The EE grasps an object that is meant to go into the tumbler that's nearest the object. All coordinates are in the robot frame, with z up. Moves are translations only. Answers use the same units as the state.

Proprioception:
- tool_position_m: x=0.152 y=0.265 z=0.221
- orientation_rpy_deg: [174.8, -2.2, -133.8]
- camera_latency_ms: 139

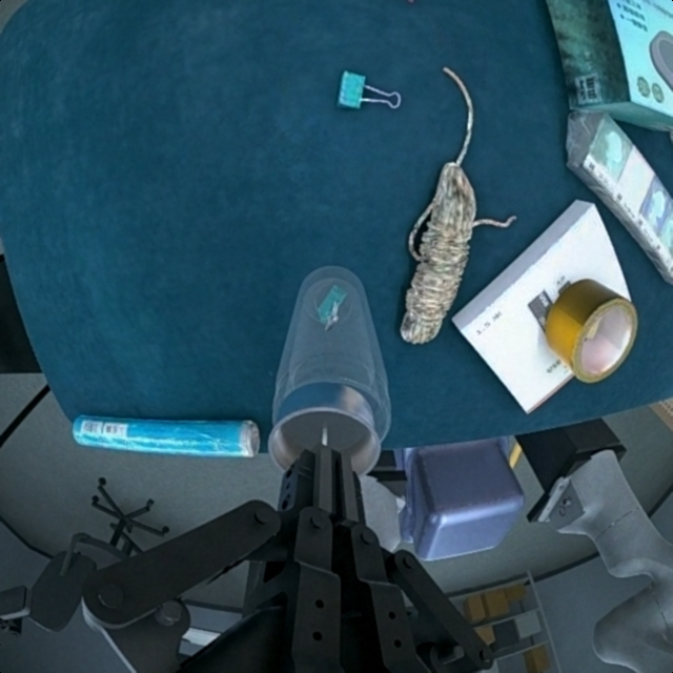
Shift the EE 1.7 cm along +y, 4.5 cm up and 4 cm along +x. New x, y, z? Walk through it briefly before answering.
Now at x=0.152 y=0.265 z=0.221
Move by x=0.040 y=0.017 z=0.045
x: 0.152 + 0.040 = 0.192
y: 0.265 + 0.017 = 0.282
z: 0.221 + 0.045 = 0.266
Answer: x=0.192 y=0.282 z=0.266
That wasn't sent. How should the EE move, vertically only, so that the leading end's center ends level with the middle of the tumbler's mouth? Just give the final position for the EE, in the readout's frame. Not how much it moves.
x=0.152 y=0.265 z=0.218
